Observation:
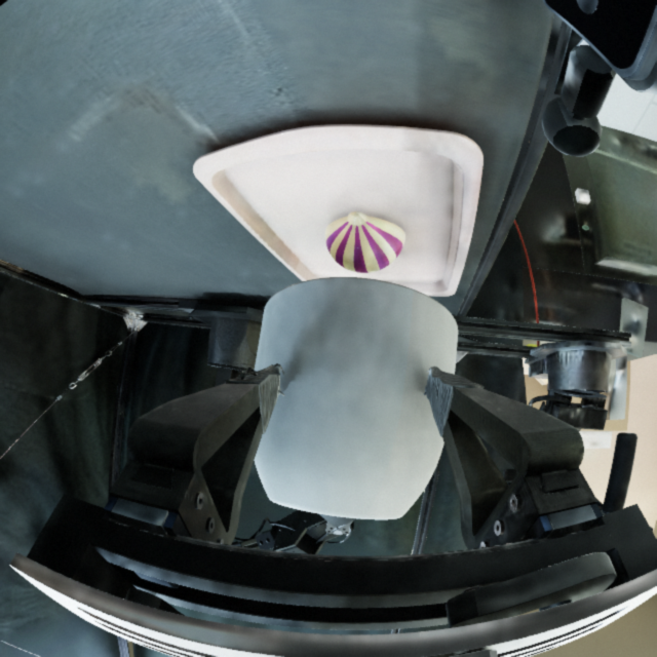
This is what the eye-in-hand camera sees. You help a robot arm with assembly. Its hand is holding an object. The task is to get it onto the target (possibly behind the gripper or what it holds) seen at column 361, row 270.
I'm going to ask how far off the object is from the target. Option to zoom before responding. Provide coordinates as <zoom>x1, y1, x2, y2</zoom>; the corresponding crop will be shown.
<zoom>250, 240, 540, 530</zoom>
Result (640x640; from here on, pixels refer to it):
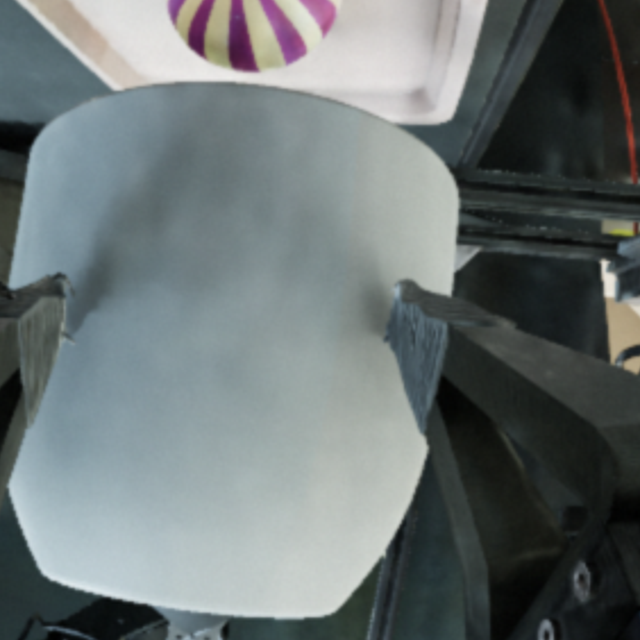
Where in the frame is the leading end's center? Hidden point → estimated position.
[242, 200]
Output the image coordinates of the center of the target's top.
[244, 65]
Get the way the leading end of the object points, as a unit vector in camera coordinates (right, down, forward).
[0.14, -0.89, 0.43]
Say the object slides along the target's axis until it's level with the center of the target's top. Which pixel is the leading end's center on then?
[257, 67]
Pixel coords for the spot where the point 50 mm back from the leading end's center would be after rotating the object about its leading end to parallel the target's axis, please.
[220, 371]
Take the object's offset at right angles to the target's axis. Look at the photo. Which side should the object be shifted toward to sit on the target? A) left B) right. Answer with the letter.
A
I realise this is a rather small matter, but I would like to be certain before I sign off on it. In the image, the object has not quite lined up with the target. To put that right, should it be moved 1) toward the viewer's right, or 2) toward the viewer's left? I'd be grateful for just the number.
2
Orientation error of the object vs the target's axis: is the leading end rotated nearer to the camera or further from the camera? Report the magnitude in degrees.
further, 15 deg
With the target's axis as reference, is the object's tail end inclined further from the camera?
no
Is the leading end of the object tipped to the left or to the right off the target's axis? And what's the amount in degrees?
0 deg
